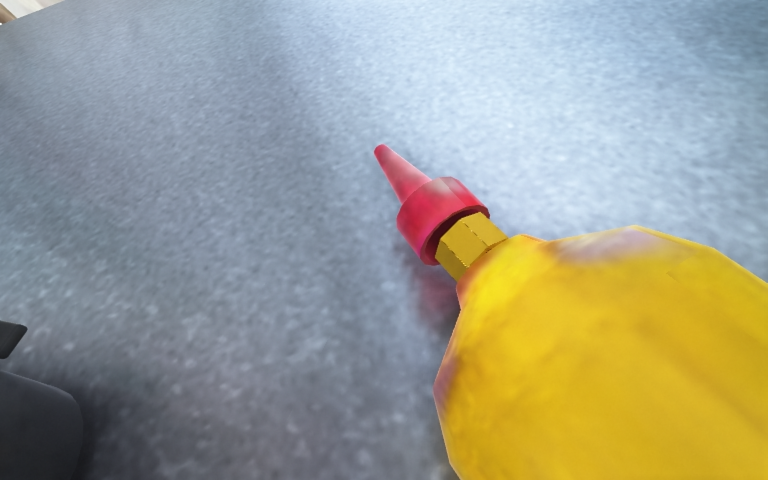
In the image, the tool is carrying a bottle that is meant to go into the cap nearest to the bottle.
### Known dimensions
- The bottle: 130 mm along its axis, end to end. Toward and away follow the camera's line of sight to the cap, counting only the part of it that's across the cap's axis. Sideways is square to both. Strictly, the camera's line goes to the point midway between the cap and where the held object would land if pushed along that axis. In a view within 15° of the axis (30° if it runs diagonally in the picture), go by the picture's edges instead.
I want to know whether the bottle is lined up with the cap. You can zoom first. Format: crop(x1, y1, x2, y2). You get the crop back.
crop(360, 140, 670, 450)
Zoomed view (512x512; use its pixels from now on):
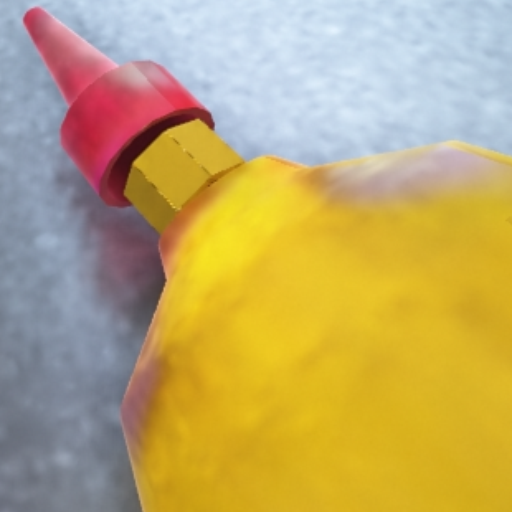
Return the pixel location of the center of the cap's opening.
[157, 159]
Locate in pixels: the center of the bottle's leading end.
[168, 163]
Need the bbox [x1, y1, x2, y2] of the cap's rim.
[106, 114, 205, 200]
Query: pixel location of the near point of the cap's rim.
[136, 135]
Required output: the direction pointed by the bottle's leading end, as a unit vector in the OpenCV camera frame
[-0.52, -0.64, 0.57]
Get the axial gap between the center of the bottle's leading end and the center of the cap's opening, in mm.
2.8
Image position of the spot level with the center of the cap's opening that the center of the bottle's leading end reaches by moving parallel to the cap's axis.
[157, 149]
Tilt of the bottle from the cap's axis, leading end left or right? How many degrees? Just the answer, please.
4° left
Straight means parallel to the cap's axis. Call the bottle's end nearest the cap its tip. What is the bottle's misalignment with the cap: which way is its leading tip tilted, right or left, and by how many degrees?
Left, 4 degrees
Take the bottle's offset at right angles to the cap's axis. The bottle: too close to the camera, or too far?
Too close
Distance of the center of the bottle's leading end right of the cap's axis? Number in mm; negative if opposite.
0.9
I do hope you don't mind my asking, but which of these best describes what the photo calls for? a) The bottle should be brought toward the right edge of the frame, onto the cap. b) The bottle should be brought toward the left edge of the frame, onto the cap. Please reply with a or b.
b
